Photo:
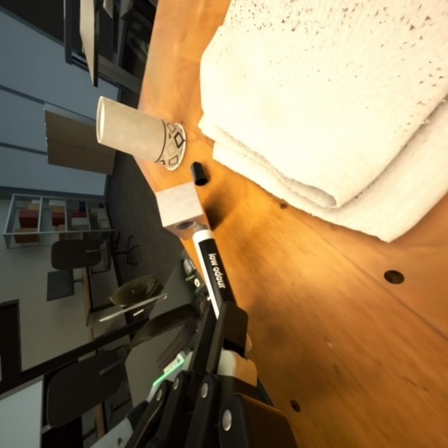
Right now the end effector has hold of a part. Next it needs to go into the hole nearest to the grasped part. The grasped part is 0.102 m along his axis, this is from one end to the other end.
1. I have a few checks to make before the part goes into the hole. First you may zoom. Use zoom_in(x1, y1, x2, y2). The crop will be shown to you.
zoom_in(120, 160, 240, 280)
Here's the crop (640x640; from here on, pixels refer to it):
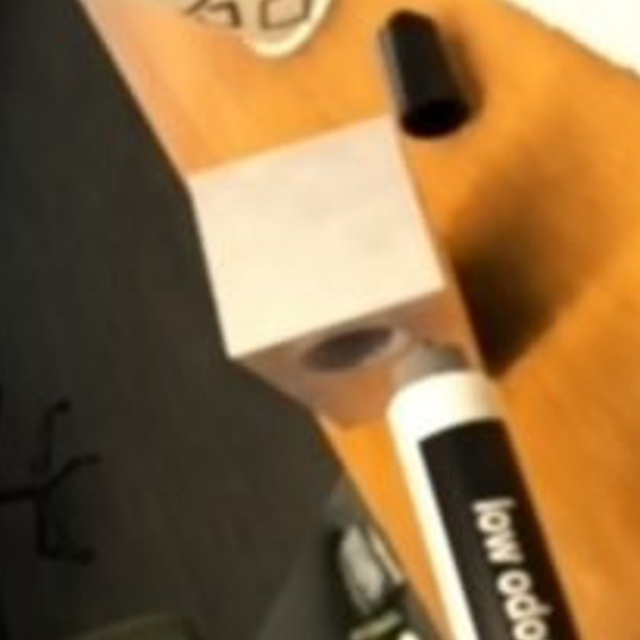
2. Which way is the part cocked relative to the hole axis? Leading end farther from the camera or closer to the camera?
farther
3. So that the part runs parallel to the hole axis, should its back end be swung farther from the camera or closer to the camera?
farther
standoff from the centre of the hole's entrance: 2.6 mm
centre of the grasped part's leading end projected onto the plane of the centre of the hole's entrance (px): [419, 328]
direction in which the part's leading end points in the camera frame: [-0.34, -0.86, 0.37]
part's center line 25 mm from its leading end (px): [465, 471]
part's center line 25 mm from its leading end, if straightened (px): [464, 475]
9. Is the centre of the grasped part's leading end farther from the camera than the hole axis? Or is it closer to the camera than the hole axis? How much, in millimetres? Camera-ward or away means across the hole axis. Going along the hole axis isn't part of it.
2.2 mm closer
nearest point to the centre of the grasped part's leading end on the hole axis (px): [358, 363]
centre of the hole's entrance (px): [354, 350]
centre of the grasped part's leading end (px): [423, 341]
